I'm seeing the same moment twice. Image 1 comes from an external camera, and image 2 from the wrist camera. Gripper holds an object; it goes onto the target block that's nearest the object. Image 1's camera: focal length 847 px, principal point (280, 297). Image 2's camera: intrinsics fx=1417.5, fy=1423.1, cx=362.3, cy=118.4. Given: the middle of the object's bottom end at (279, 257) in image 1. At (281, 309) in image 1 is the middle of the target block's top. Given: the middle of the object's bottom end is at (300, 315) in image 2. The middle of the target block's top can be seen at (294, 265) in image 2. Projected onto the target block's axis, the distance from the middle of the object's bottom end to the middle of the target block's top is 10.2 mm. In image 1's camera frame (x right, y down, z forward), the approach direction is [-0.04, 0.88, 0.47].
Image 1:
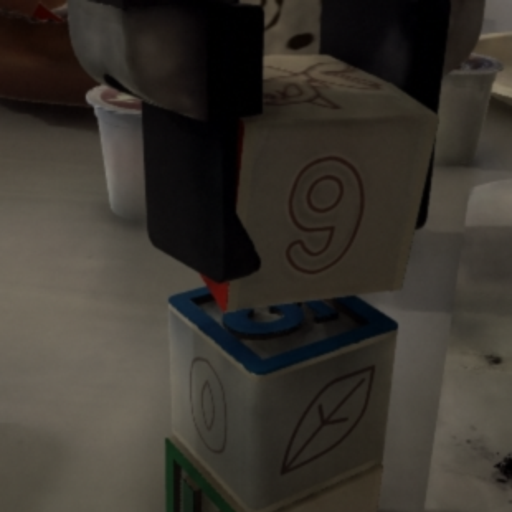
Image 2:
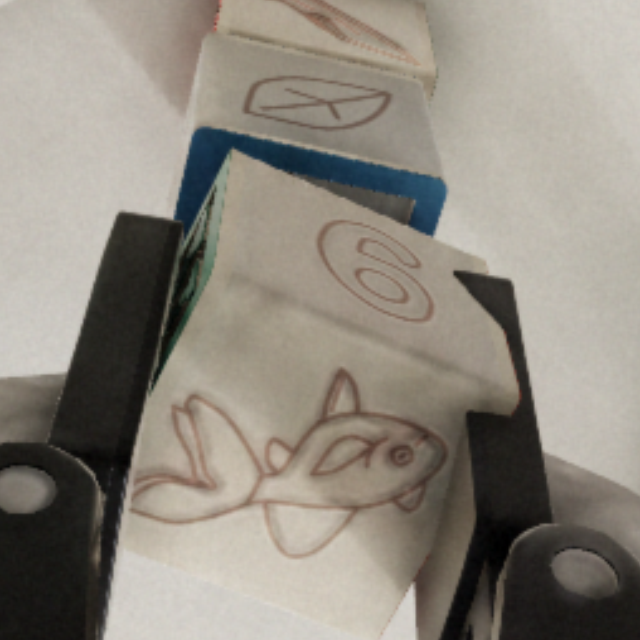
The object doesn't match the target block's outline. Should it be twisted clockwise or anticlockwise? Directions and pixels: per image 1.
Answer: anticlockwise
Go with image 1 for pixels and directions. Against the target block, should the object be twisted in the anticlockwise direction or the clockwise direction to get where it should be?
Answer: anticlockwise
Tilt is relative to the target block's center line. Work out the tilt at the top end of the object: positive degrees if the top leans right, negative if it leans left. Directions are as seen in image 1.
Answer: +4°
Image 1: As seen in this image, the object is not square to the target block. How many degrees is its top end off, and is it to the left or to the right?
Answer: 4 degrees, to the right
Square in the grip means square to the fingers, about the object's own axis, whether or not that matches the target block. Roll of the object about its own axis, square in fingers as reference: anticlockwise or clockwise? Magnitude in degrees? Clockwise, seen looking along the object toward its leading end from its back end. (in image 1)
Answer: clockwise, 15°
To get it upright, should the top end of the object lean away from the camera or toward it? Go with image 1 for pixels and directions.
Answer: away
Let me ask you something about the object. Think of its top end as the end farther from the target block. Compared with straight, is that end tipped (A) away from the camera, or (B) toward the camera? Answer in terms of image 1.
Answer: B
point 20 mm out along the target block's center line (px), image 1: (286, 201)
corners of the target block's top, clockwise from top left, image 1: (164, 295), (301, 259), (403, 324), (255, 375)
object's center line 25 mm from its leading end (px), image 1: (298, 113)
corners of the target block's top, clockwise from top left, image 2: (193, 125), (453, 182), (385, 392), (141, 344)
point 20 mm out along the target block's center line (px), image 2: (293, 364)
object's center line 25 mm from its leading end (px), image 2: (299, 441)
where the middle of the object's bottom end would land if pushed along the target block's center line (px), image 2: (300, 267)
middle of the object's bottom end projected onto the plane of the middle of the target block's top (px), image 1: (277, 310)
